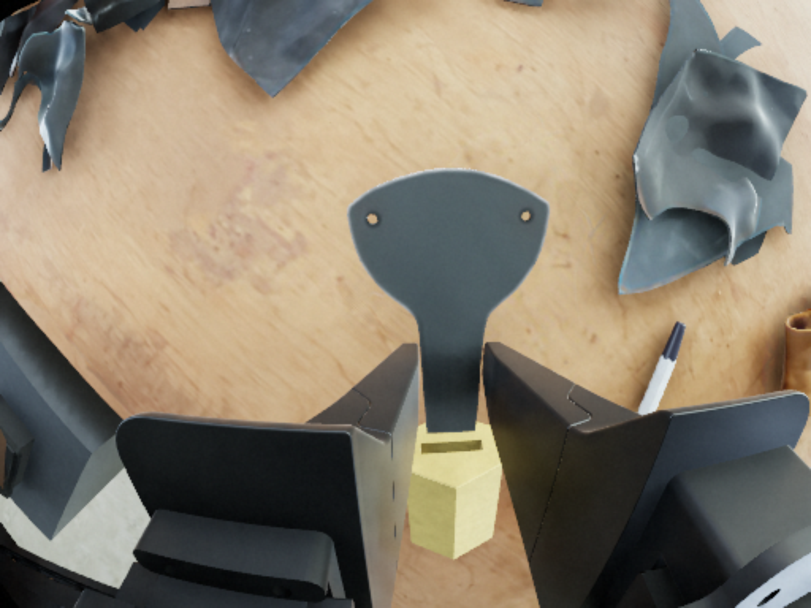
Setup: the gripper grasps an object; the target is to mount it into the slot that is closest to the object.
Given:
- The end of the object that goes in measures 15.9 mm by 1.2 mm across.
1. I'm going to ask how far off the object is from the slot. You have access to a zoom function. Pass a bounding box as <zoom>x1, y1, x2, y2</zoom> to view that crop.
<zoom>320, 220, 630, 530</zoom>
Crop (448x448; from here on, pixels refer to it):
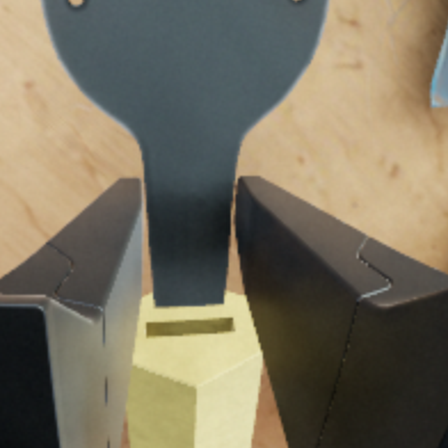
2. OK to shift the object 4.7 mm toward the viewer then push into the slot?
Not yet. That move goes the wrong way. Tilt the object's tail end 5° toward the viewer, pivoting on its leading end. Move the object 4.7 mm away from the viewer. Then push it straight in.
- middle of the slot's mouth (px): (190, 327)
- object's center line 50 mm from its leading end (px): (187, 64)
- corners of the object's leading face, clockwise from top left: (153, 304), (223, 301), (224, 305), (153, 308)
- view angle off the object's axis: 52°
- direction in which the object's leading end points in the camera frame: [0.05, 0.94, 0.35]
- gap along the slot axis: 11.0 mm
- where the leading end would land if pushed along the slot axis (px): (188, 342)
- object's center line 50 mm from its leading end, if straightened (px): (187, 72)
